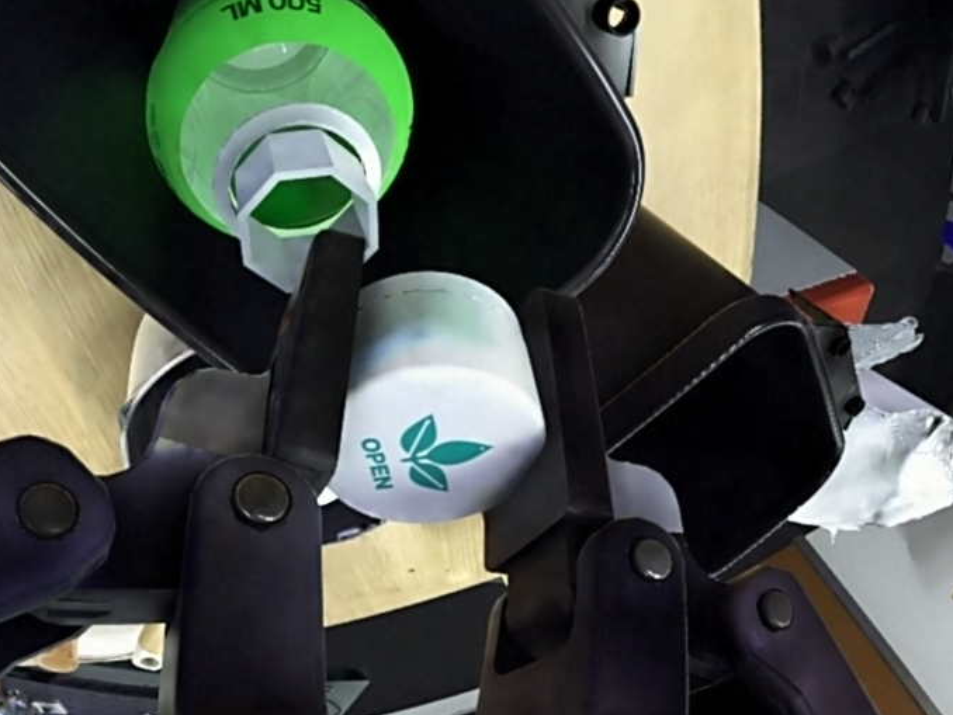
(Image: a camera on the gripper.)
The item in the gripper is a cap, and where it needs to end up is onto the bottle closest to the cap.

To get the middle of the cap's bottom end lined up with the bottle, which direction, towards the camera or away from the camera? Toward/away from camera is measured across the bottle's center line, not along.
Towards
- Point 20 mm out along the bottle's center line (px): (327, 300)
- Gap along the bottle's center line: 0.022 m
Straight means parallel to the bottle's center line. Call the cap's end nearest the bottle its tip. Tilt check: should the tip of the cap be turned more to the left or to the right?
left
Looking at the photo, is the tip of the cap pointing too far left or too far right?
It's pointing too far right.
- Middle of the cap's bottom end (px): (421, 354)
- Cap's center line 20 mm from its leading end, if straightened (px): (462, 450)
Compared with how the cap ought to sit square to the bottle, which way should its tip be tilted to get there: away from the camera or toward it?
Toward it
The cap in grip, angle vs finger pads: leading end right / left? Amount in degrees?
0 degrees
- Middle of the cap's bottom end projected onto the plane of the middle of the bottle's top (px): (387, 274)
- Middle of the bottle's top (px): (309, 232)
